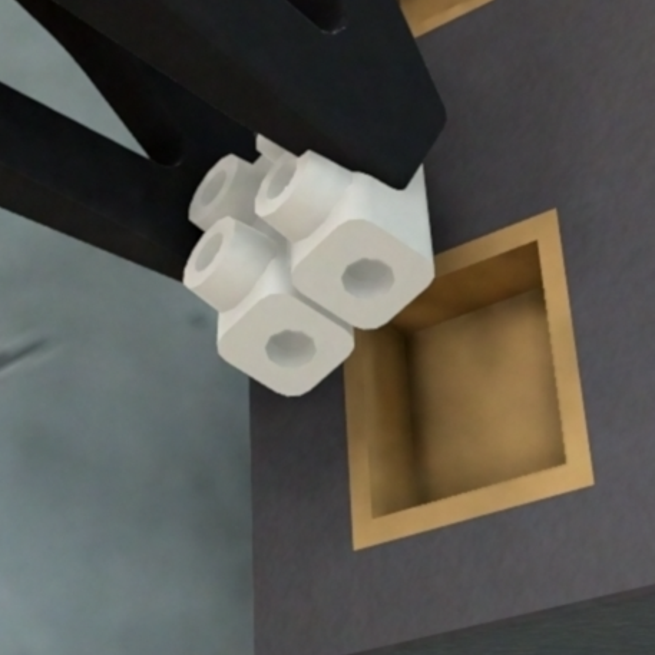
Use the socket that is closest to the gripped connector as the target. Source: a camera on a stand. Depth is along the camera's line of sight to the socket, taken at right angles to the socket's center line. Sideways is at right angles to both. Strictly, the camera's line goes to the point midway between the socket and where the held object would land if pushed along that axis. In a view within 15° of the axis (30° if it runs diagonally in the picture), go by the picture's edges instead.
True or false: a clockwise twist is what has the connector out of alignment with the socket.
False

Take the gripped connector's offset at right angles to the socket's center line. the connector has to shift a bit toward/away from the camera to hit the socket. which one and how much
toward, 4 mm

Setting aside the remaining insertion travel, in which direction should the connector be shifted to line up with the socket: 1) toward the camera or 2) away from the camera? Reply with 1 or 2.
1

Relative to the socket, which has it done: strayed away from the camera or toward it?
away

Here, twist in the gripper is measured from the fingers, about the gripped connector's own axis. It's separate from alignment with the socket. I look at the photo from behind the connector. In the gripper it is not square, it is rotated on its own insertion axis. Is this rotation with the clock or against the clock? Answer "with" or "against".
against

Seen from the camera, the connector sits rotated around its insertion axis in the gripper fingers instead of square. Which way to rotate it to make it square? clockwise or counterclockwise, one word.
clockwise

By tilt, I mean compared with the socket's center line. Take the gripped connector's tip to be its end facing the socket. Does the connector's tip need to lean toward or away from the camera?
It needs to lean away from the camera.

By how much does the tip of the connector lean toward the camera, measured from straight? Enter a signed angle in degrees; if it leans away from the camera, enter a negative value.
21°

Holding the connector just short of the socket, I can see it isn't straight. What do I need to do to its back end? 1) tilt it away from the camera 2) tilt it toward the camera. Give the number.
2

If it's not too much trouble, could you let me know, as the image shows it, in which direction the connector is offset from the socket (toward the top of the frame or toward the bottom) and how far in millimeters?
Toward the top of the frame, 5 mm
